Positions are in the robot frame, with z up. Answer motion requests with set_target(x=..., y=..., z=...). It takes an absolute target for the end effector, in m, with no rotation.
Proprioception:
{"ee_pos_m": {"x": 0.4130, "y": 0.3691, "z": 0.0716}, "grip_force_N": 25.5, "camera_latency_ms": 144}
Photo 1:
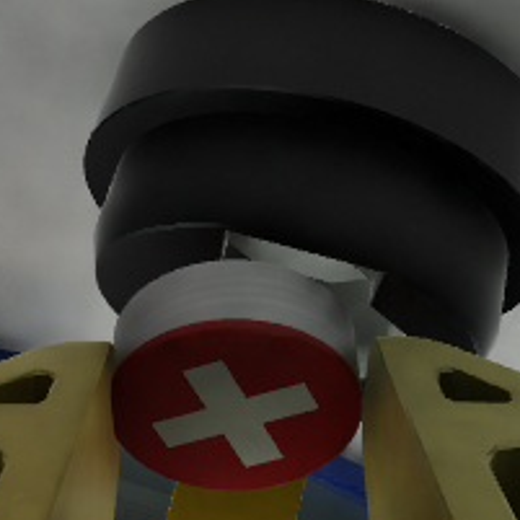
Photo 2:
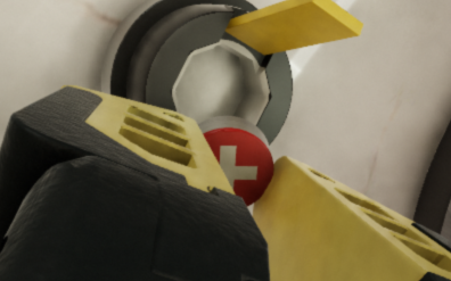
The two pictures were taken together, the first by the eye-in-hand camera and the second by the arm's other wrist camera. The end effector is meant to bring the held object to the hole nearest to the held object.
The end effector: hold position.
set_target(x=0.4130, y=0.3691, z=0.0716)
